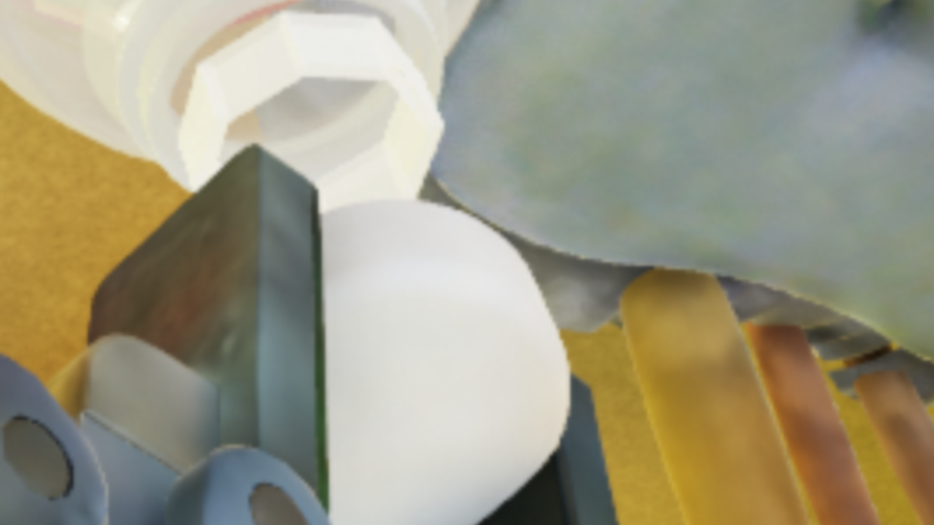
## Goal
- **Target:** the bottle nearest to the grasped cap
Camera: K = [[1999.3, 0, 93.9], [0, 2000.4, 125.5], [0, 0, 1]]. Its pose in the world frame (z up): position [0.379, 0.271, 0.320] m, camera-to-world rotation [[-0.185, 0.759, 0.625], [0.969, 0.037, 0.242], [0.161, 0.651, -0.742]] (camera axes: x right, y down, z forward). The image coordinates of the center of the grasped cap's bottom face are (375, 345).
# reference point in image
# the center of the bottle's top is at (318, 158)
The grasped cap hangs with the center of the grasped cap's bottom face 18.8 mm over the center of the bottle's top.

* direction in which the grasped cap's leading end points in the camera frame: [-0.07, -0.45, 0.89]
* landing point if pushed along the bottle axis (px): (319, 192)
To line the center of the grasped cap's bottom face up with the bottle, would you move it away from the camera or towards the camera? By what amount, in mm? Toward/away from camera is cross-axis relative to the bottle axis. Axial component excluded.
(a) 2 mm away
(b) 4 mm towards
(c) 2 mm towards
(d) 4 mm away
b
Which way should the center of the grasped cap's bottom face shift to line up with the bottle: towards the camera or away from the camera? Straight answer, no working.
towards
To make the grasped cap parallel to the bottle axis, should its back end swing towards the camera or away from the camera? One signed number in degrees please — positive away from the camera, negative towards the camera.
+15
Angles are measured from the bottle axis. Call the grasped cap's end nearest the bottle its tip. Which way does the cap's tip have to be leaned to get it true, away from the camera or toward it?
Toward
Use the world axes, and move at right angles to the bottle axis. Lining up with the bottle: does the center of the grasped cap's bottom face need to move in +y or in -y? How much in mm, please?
1 mm -y
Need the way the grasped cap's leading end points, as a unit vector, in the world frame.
[0.22, 0.13, -0.97]
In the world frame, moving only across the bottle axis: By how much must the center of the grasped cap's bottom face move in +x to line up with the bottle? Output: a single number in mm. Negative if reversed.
-4
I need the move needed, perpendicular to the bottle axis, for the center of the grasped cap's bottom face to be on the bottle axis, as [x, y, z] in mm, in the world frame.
[-3.9, -1.2, 0.0]
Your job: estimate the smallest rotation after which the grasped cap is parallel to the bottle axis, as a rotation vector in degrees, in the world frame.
[-7, 13, 0]
